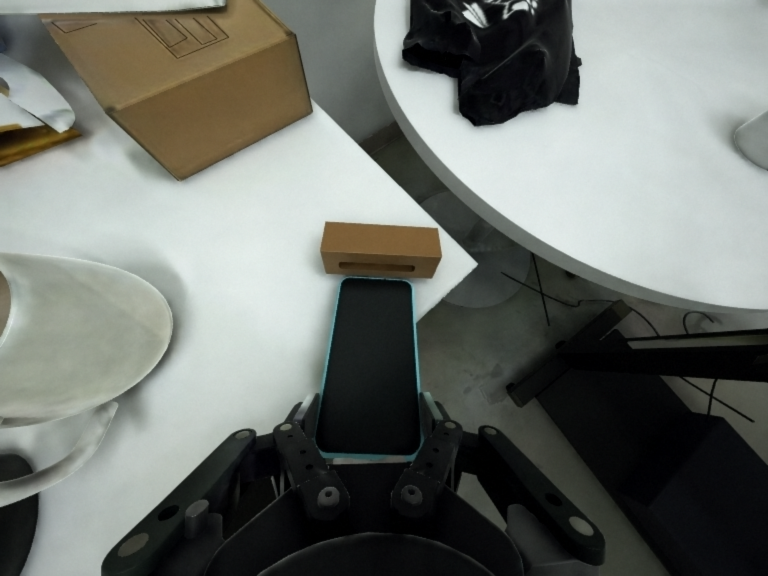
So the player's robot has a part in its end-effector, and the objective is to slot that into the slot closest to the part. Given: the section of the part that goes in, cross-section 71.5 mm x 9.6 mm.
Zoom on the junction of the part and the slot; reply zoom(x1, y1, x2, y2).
zoom(190, 200, 520, 530)
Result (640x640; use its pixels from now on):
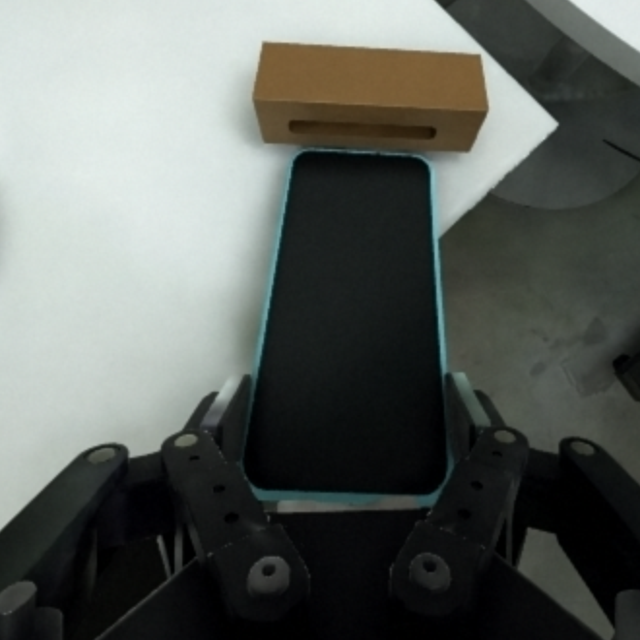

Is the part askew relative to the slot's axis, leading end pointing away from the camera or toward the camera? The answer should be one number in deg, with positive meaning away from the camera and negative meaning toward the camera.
5

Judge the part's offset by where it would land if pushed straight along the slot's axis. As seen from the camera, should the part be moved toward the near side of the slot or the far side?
near

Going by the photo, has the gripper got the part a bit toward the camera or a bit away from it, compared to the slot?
A bit away from the camera, 10.7 mm.
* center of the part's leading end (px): (362, 154)
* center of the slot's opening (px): (362, 130)
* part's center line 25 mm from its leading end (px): (359, 196)
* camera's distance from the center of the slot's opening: 22.5 cm
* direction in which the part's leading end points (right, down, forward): [0.02, -0.81, 0.59]
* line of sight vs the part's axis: 52 degrees
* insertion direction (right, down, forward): [0.01, -0.86, 0.51]
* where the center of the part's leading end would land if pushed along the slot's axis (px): (362, 142)
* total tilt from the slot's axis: 5 degrees
